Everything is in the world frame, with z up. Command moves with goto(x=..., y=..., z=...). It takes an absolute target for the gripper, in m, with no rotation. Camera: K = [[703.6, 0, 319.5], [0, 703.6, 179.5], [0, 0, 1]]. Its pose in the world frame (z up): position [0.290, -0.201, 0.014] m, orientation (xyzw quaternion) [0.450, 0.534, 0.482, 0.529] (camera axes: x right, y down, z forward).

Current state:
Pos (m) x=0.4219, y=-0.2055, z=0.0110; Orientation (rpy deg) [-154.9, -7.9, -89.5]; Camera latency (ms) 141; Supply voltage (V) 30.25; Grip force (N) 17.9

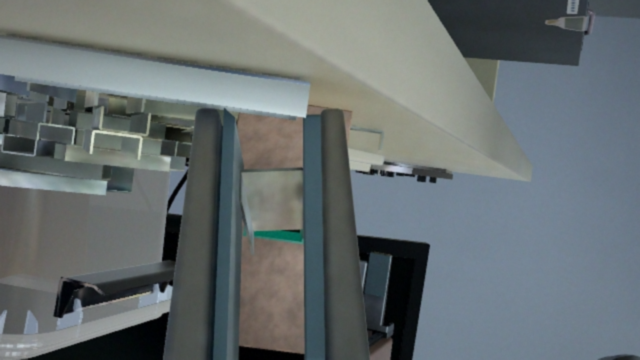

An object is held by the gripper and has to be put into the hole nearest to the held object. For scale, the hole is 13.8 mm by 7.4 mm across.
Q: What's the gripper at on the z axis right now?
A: 0.0110 m
